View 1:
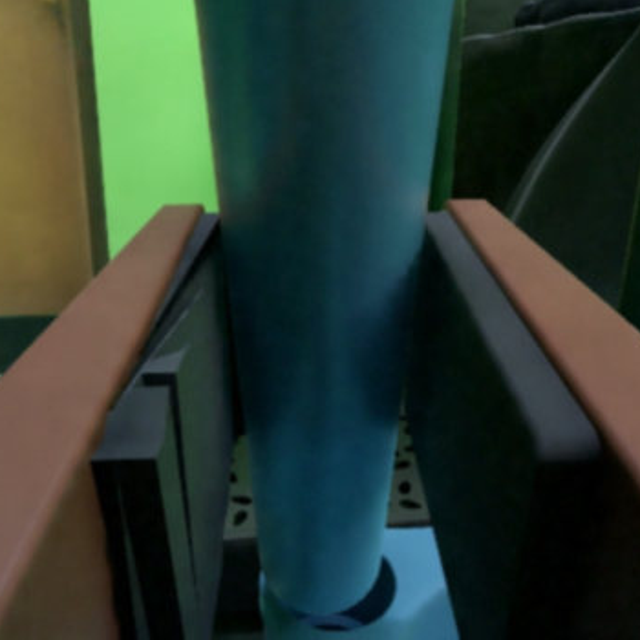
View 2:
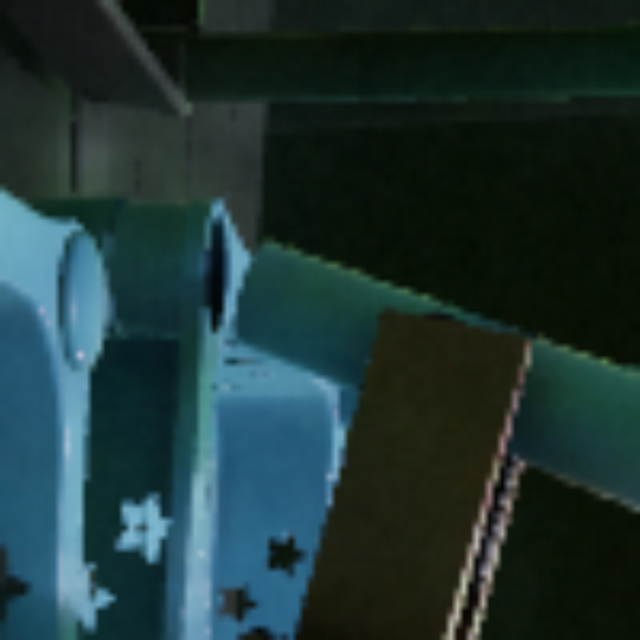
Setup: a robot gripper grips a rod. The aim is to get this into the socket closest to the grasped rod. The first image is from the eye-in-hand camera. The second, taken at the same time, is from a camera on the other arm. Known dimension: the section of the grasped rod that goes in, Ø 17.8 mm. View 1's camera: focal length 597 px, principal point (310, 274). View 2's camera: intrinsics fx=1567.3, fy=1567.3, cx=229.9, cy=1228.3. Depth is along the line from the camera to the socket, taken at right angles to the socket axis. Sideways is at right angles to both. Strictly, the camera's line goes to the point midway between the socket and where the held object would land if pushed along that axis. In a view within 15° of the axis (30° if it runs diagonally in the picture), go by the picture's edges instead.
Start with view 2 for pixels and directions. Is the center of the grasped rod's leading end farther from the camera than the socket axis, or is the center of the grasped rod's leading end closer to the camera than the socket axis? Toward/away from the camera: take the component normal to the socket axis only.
closer

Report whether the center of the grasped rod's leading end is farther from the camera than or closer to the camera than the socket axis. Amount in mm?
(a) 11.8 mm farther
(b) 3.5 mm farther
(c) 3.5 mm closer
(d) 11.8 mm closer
c

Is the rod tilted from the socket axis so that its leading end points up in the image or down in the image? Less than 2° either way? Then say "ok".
up

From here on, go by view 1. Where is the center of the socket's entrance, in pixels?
(333, 576)

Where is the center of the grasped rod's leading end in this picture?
(320, 558)

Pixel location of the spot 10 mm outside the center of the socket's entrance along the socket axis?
(335, 523)

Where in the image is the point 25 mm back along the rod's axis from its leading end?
(320, 441)

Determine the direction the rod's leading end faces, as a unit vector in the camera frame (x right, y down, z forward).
[0.00, 0.84, 0.55]

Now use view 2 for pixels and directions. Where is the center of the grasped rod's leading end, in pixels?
(249, 292)

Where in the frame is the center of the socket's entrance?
(217, 272)

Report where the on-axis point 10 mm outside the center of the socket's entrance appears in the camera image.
(269, 275)

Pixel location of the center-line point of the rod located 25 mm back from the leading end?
(370, 339)

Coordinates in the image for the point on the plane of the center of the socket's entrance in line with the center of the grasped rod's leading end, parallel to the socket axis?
(213, 290)

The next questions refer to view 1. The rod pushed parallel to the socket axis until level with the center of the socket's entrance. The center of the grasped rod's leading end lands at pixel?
(319, 596)

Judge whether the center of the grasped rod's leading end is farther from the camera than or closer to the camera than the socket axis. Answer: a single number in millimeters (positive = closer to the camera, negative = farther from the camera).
+4.0
